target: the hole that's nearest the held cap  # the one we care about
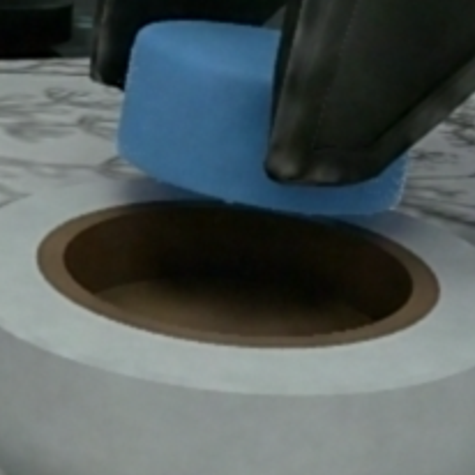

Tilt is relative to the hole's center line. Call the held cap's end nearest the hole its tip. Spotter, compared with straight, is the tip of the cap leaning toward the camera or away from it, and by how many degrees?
Toward the camera, 4°

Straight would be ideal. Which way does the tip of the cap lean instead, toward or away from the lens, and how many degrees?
Toward the lens, 4°

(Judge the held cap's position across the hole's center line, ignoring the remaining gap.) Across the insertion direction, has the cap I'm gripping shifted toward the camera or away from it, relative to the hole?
It has shifted away from the camera.

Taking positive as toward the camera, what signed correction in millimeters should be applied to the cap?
+19 mm

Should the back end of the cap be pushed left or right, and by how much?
Left, 5°

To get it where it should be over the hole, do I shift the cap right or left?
left

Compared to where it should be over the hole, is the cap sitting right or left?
right
